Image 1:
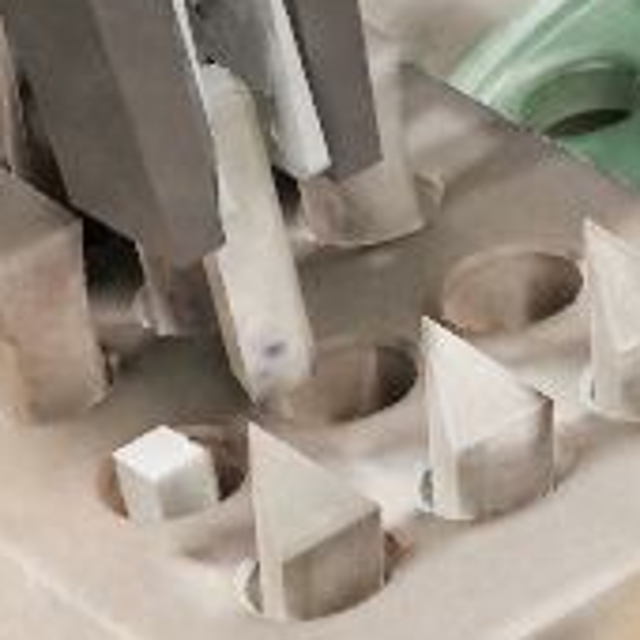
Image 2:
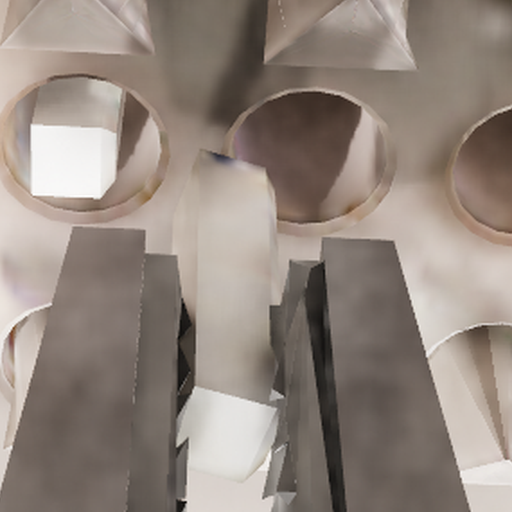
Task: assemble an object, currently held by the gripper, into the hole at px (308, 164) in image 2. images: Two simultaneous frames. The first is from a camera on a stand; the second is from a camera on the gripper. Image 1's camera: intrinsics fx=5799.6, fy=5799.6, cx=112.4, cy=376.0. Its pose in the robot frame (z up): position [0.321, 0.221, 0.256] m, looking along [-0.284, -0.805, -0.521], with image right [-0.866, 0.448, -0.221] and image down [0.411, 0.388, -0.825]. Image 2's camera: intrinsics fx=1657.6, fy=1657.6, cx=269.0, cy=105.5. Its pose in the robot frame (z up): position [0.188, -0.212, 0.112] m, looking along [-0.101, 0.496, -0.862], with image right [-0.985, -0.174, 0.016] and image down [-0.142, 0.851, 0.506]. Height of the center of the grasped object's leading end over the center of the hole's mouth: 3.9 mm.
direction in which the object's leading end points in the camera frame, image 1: [0.23, 0.84, 0.50]

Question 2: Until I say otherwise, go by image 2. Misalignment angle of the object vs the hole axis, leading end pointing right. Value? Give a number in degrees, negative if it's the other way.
-1

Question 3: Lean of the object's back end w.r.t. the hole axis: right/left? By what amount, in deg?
right, 1 degree
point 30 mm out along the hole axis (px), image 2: (326, 438)
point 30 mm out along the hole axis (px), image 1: (269, 61)

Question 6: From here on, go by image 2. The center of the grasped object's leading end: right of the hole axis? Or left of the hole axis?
left
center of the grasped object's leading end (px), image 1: (278, 373)
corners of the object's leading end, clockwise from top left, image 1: (231, 370), (301, 344), (324, 377), (254, 402)

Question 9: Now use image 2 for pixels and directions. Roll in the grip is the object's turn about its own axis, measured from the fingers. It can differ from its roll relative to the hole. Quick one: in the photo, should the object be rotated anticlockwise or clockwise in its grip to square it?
It should be rotated anticlockwise in its grip.

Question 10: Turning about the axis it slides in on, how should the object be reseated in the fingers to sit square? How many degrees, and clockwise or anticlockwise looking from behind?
16 degrees anticlockwise
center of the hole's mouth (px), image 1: (345, 378)

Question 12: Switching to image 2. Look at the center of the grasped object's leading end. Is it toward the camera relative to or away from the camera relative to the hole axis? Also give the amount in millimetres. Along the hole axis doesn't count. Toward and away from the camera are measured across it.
0 mm
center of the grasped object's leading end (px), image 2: (226, 193)
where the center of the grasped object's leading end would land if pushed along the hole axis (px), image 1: (288, 413)
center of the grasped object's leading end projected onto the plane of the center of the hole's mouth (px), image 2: (226, 164)
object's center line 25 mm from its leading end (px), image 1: (209, 104)

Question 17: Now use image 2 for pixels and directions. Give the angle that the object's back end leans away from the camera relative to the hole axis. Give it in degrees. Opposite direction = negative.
-1

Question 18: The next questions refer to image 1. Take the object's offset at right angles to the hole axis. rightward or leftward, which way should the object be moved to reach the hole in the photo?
rightward
